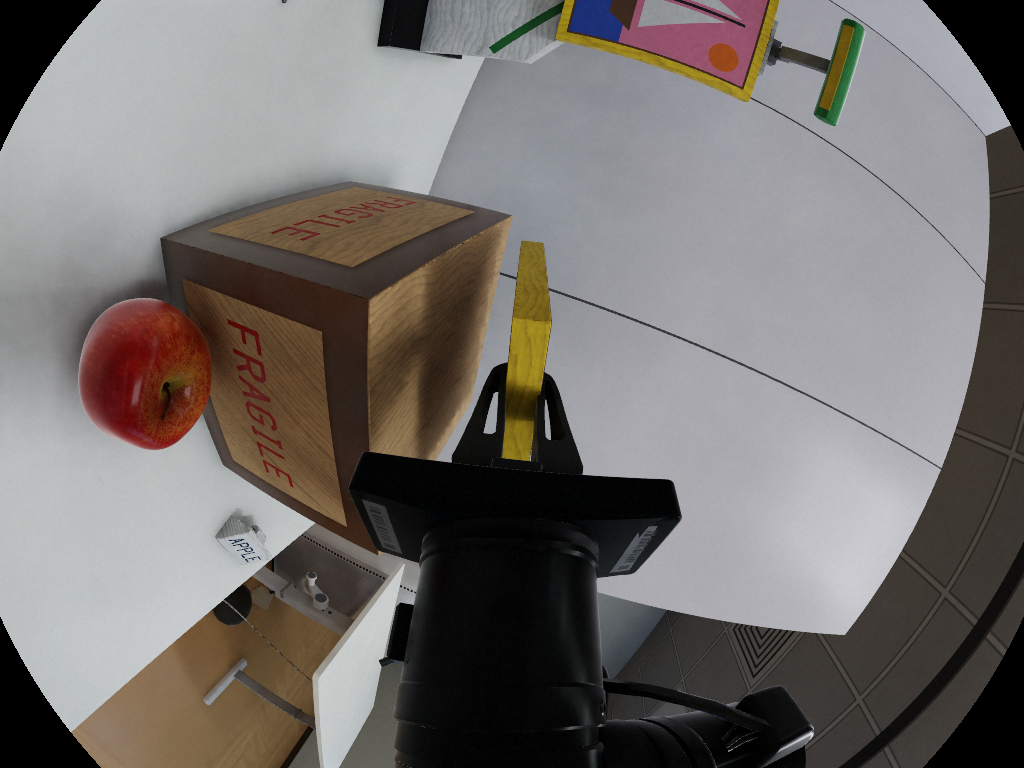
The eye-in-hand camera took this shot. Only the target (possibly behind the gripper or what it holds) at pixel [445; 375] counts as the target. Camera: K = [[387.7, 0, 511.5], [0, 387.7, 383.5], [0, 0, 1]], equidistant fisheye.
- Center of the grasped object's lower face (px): [505, 393]
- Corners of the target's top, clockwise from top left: [370, 299], [513, 215], [471, 401], [379, 556]
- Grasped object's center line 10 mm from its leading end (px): [520, 394]
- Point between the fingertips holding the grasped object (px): [522, 373]
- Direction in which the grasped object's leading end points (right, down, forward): [-0.99, -0.10, -0.01]
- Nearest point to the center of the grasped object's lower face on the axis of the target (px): [506, 397]
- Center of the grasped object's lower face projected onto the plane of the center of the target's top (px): [440, 369]
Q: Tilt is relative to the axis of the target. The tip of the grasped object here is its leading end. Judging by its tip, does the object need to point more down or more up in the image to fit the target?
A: up
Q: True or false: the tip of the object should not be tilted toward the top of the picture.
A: False
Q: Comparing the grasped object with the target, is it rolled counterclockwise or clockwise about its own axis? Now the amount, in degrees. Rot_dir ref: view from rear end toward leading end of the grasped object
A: 1° clockwise
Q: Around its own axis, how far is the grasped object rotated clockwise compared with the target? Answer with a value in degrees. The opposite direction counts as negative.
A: 1
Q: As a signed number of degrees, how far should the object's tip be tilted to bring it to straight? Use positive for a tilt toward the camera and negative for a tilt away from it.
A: -5°
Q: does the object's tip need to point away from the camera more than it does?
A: yes
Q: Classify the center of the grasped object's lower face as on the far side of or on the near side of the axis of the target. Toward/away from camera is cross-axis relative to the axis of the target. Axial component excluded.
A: Near side
